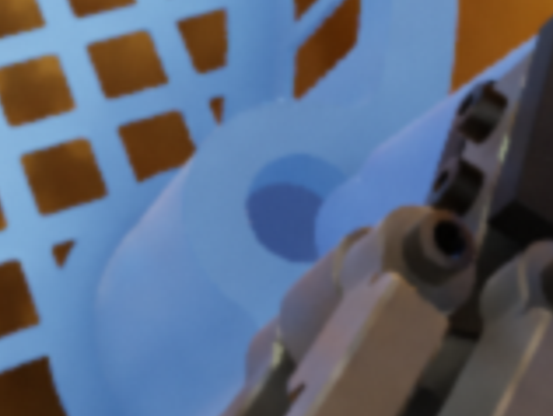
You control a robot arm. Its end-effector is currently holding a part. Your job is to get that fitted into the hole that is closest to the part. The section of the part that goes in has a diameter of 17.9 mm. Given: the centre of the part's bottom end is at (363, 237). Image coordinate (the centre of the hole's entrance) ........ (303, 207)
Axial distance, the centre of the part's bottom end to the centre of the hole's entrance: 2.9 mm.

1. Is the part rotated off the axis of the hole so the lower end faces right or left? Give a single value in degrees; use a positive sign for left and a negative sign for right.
10
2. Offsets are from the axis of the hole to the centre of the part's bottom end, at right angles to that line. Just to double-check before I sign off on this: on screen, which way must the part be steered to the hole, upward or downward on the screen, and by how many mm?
Upward, 4.7 mm
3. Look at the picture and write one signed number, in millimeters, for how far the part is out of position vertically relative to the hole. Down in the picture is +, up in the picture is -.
+4.7 mm
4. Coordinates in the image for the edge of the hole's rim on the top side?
(309, 155)
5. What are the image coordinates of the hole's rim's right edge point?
(358, 216)
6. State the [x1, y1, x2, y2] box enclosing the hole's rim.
[246, 154, 358, 263]
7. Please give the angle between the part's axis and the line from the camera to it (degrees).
29
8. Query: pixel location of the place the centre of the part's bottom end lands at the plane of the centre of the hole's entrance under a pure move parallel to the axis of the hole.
(358, 244)
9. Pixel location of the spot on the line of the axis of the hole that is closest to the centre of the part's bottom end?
(307, 200)
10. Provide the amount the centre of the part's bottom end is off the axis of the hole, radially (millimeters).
10.9
